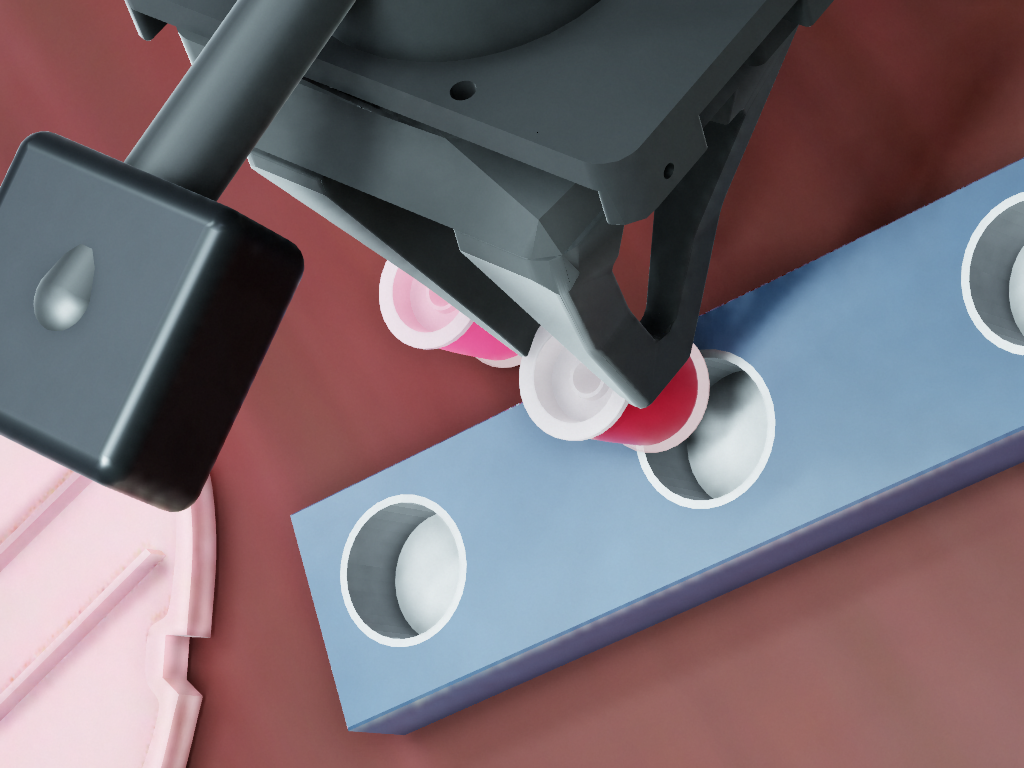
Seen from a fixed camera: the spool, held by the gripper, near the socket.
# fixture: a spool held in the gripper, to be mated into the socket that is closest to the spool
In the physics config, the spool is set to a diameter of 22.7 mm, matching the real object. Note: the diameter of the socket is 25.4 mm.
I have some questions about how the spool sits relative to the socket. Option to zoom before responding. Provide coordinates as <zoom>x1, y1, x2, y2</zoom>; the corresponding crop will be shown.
<zoom>500, 190, 880, 570</zoom>
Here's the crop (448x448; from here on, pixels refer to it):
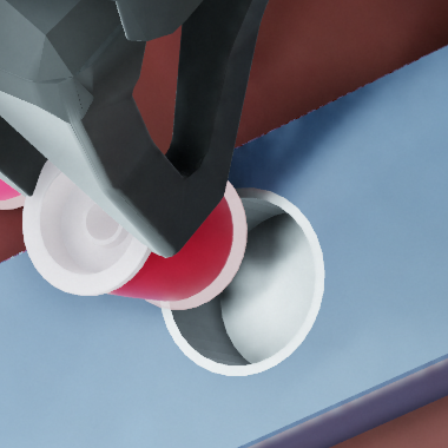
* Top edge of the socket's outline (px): (260, 198)
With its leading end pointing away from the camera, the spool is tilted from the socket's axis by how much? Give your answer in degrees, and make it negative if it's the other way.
0
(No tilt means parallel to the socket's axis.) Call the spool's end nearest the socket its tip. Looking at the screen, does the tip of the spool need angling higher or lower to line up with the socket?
Lower
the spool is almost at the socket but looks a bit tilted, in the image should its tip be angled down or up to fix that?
its tip should be angled down.
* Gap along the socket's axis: 1.4 mm
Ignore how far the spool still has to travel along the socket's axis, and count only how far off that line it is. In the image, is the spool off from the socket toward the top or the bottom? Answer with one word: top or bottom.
top
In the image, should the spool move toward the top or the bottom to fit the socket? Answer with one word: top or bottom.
bottom
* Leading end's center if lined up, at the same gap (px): (236, 280)
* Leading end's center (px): (183, 235)
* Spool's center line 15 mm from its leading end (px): (132, 226)
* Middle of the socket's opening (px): (240, 281)
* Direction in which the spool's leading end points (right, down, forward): [0.54, 0.09, 0.84]
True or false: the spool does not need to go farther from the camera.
True
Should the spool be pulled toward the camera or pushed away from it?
pulled
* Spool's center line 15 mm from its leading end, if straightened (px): (132, 222)
